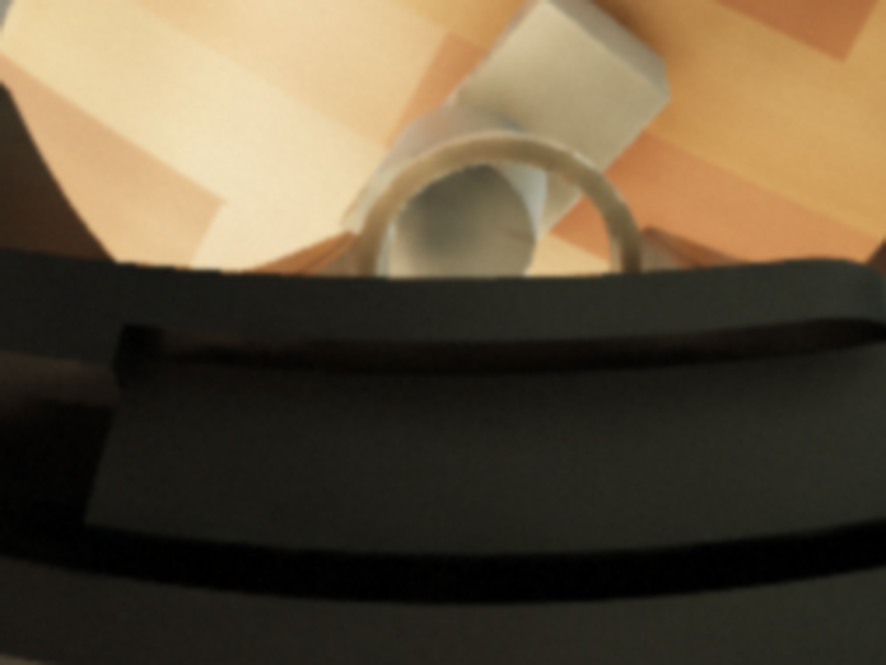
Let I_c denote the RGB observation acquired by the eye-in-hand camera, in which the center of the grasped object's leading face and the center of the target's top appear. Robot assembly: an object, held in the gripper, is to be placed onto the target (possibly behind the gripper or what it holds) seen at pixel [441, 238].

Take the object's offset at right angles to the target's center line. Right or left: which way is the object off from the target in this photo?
It's off to the right.
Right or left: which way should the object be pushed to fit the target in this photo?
It should be pushed to the left.
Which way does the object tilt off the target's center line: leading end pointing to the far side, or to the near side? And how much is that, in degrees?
Far side, 15°
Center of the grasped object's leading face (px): (499, 259)
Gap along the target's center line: 5 mm
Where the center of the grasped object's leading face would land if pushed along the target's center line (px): (503, 245)
